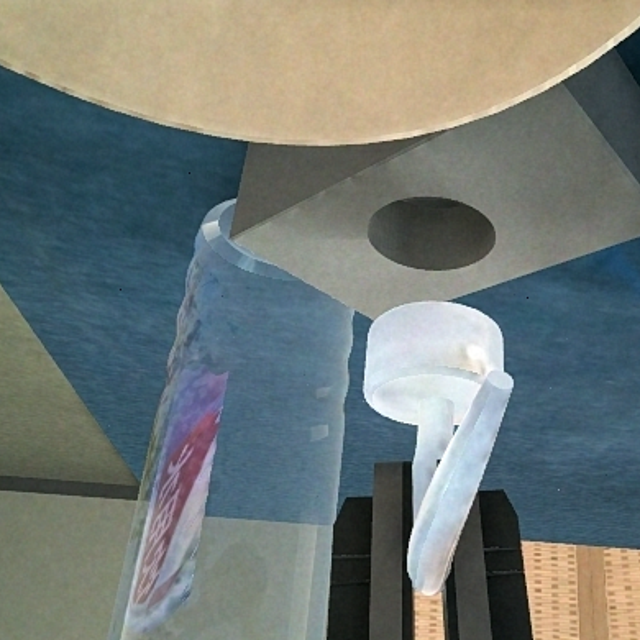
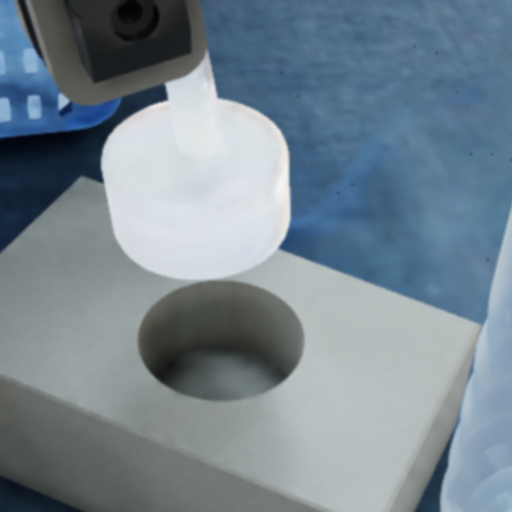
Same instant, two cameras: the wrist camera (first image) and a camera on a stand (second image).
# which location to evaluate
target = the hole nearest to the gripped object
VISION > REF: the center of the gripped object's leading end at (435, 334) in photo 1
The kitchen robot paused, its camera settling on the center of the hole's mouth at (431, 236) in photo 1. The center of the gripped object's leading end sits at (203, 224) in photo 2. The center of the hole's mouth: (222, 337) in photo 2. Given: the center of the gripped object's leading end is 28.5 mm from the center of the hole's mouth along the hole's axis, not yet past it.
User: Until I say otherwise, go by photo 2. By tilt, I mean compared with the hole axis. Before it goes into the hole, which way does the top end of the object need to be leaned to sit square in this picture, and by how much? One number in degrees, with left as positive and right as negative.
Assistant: -5°

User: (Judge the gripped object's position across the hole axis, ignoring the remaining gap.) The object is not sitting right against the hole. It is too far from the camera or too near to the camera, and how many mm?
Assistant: Too far from the camera, by 1.2 mm.

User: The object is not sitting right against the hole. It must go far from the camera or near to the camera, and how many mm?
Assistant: Near to the camera, by 1.2 mm.
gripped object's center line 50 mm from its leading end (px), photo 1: (430, 554)
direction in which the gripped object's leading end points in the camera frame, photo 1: [0.00, -0.88, 0.48]
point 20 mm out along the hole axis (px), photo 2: (222, 263)
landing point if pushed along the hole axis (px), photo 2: (204, 333)
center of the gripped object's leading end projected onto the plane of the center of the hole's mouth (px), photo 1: (441, 231)

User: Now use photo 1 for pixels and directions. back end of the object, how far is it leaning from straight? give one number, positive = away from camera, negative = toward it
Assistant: -4°
